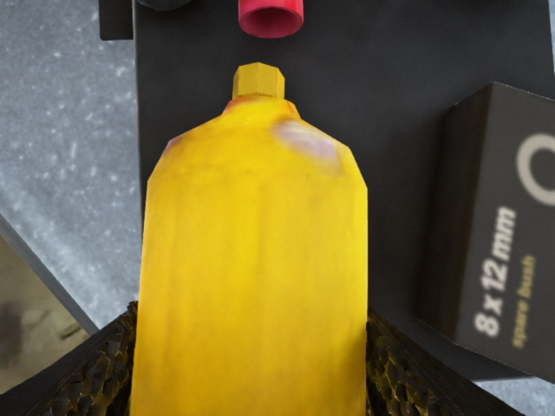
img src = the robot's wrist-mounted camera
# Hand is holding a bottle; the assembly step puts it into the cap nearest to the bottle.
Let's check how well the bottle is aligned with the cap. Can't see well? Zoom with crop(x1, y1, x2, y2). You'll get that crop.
crop(130, 0, 410, 280)
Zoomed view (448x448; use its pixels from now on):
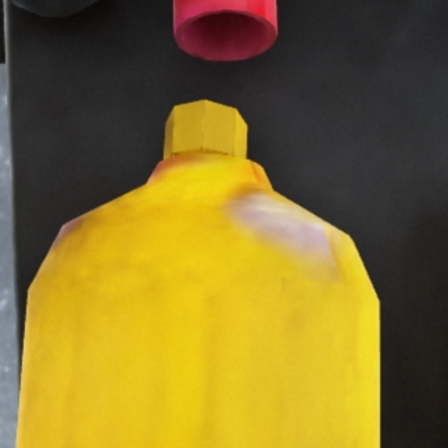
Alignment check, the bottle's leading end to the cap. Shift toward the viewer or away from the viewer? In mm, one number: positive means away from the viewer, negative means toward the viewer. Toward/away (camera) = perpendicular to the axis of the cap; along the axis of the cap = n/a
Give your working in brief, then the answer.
Leading end at [206, 124], cap at [225, 36]
Gap along the axis ≈ 17.7 mm
Pushed straight in, it lands at [205, 28]
Its miss has a component of 8.2 px toward the viewer
Scale that way ≈ 2.8 px/mm
Offset = 8.2 / 2.8 = 2.9 mm
=> 2.9
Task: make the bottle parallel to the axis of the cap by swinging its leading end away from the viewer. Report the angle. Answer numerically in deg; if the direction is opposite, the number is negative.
-12
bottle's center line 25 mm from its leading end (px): [200, 251]
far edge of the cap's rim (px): [225, 58]
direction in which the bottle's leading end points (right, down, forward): [0.04, -0.99, 0.16]
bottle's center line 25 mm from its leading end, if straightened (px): [207, 257]
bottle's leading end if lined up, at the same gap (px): [226, 129]
